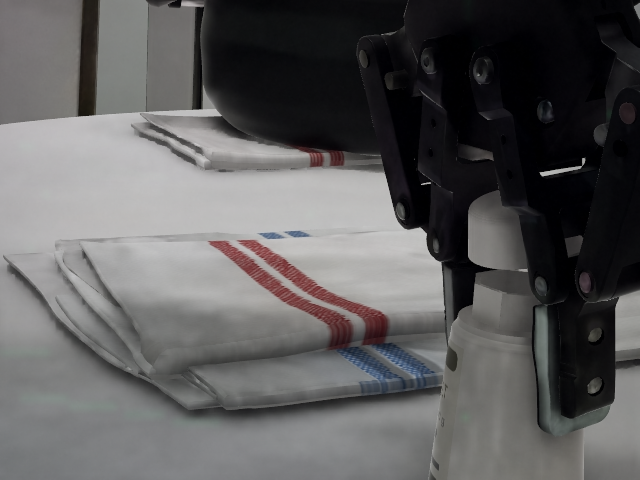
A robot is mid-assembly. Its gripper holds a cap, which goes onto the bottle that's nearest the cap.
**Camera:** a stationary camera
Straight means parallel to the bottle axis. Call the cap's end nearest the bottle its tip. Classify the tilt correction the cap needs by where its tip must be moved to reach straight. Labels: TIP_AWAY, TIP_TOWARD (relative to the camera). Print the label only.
TIP_TOWARD
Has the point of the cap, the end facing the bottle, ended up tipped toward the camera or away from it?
Away from it
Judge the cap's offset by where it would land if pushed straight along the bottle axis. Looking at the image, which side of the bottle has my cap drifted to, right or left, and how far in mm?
Right, 1 mm
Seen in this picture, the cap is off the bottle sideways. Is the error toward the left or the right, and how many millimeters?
Toward the right, 1 mm
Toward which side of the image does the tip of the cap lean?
Right
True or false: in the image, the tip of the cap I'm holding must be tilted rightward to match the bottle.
False
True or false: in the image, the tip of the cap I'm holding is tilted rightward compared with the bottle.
True
